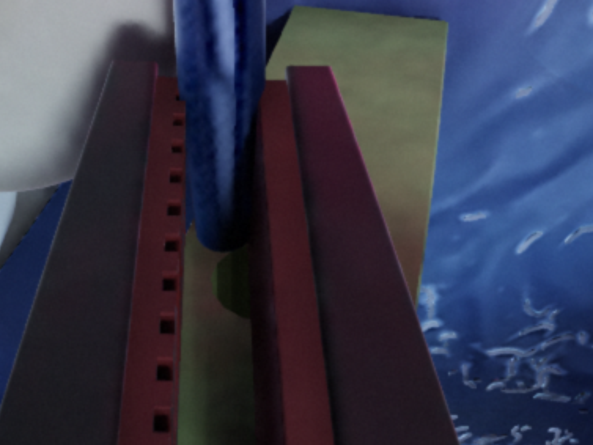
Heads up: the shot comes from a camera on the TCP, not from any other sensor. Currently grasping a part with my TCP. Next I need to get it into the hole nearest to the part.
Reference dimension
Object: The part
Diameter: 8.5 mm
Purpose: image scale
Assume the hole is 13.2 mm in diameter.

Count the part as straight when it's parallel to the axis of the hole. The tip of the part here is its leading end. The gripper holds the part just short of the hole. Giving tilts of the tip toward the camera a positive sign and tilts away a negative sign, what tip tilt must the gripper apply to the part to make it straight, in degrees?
-3°
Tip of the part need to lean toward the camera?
No
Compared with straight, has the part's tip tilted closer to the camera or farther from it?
Closer to the camera.
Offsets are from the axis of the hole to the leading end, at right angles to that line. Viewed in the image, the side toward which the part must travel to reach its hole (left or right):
Right
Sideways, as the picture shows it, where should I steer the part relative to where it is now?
Further right
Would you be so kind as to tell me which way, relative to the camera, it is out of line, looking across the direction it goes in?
Toward the camera
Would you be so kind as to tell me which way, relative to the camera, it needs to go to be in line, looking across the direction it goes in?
Away from the camera
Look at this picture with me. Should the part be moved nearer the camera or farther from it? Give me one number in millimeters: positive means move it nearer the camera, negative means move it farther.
-2 mm
